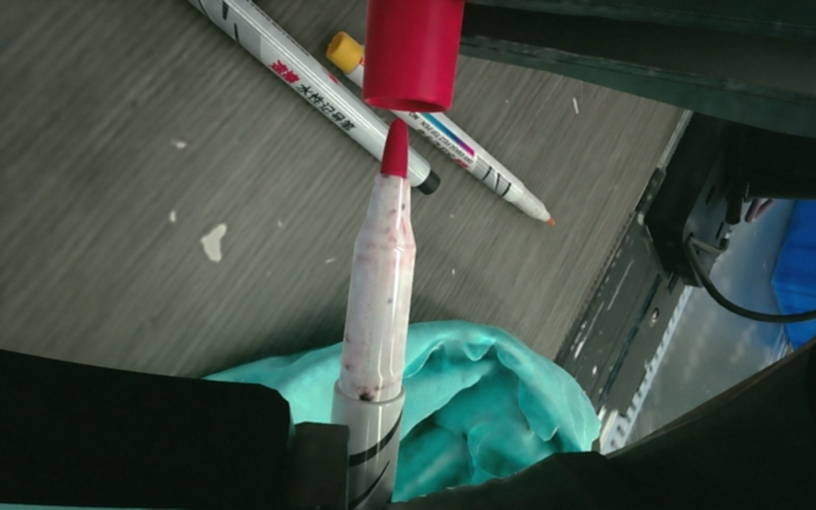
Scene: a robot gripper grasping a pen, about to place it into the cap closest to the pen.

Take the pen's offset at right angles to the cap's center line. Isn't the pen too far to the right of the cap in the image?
No

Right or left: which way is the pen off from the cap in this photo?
It's off to the left.

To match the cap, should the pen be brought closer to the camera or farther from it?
Closer
